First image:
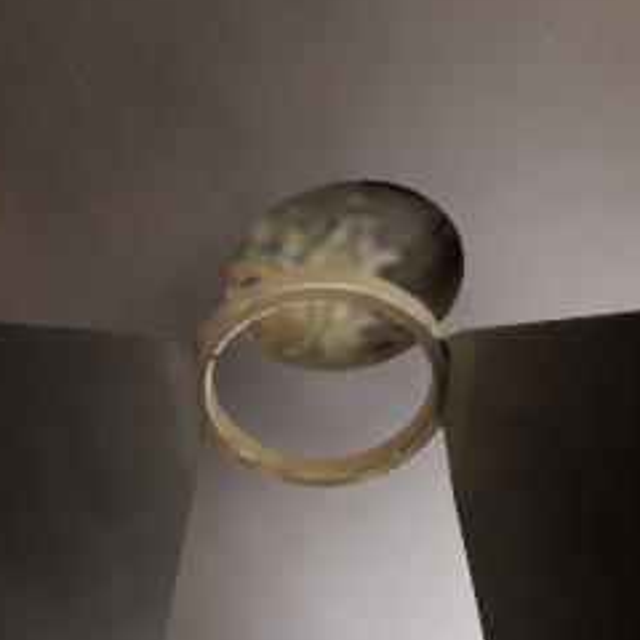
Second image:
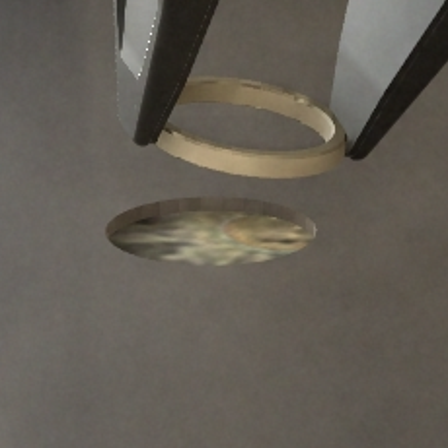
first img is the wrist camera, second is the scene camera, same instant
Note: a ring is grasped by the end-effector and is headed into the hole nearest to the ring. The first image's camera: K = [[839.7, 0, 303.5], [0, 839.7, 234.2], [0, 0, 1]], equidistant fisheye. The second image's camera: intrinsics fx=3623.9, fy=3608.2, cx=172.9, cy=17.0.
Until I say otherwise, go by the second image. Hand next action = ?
Tilt the ring's back end 9.4 degrees to the left and 3.8 degrees further from the camera, pivoting on its leading end. Shift the ring 4 mm to the left and 4 mm nearer to the camera. Then push it straight in.
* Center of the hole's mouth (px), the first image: (348, 284)
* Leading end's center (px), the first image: (321, 378)
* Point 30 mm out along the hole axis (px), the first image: (400, 468)
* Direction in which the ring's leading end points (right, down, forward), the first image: [0.01, -0.49, 0.87]
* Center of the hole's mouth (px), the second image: (210, 230)
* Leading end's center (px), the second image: (241, 136)
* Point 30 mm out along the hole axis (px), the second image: (209, 31)
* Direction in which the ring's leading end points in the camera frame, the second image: [-0.15, 0.93, 0.33]
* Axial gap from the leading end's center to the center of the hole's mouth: 13 mm
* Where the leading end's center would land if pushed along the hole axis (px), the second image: (241, 220)
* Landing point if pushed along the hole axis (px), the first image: (306, 308)
